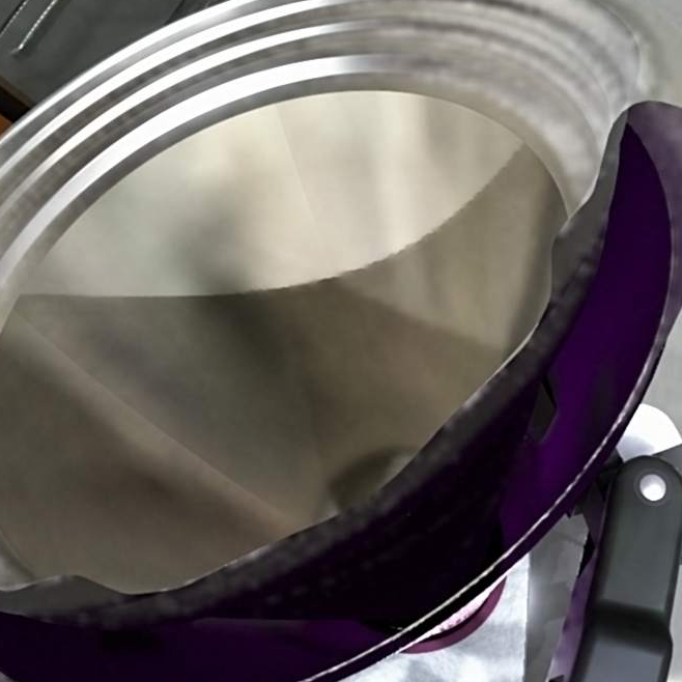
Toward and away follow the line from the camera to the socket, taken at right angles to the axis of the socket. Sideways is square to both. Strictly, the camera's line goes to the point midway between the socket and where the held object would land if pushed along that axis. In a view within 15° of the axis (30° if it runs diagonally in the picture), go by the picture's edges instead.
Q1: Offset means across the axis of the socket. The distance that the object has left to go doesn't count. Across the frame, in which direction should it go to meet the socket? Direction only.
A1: left
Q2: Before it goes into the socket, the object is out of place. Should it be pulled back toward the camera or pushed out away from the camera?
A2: Pushed out
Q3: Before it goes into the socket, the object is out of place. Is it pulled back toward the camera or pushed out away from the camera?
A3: Pulled back
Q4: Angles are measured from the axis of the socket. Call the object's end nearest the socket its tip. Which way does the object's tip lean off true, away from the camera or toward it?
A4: Away
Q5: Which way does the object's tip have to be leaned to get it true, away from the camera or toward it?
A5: Toward
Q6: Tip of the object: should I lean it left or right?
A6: Left.
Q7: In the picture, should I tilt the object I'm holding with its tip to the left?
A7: Yes
